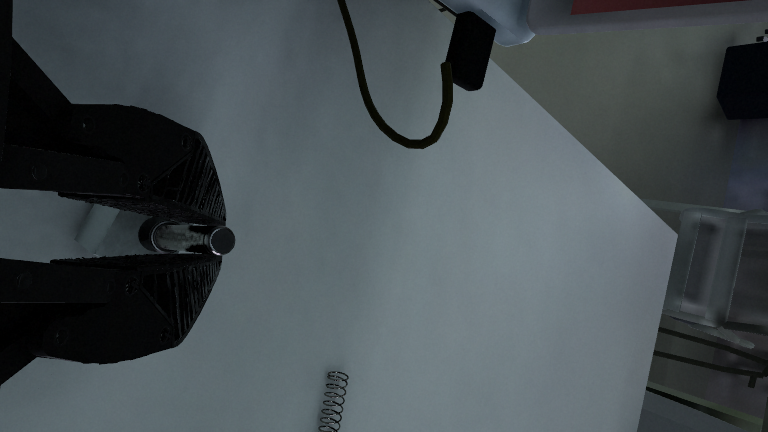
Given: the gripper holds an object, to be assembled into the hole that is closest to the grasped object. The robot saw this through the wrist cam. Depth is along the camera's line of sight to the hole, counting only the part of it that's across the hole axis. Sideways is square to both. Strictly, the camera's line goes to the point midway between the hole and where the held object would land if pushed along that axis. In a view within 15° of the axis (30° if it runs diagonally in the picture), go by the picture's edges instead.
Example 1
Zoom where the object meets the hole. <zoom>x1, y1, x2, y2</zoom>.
<zoom>120, 190, 220, 290</zoom>
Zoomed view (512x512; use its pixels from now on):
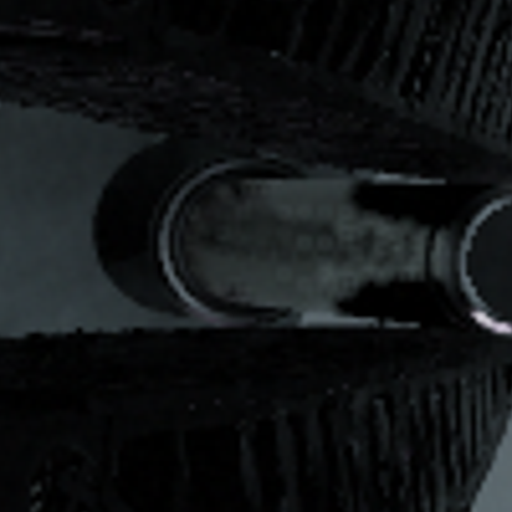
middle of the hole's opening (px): [193, 225]
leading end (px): [238, 240]
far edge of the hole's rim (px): [278, 260]
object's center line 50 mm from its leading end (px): [480, 257]
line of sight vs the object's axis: 18 degrees
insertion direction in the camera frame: [-0.67, -0.10, 0.74]
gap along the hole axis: 2 mm
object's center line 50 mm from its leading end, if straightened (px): [464, 334]
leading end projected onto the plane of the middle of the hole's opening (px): [232, 237]
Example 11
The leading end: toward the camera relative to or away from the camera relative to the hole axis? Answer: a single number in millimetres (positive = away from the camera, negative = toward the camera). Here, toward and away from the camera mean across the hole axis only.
3
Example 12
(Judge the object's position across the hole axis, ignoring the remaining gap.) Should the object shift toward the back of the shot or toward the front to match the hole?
Toward the front
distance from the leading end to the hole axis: 3 mm
